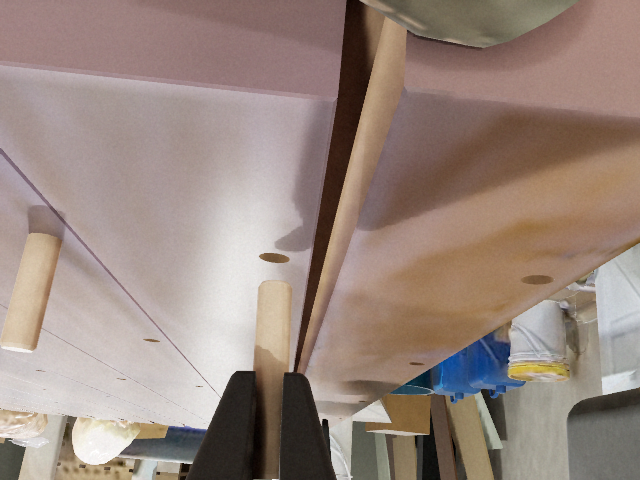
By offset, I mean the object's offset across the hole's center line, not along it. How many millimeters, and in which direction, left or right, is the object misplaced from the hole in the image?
1 mm, right
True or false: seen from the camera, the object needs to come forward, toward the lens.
False
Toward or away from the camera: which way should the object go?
Away from the camera
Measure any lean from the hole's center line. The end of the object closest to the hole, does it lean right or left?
It leans left.
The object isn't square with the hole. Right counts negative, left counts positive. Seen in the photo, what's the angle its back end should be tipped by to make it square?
4°
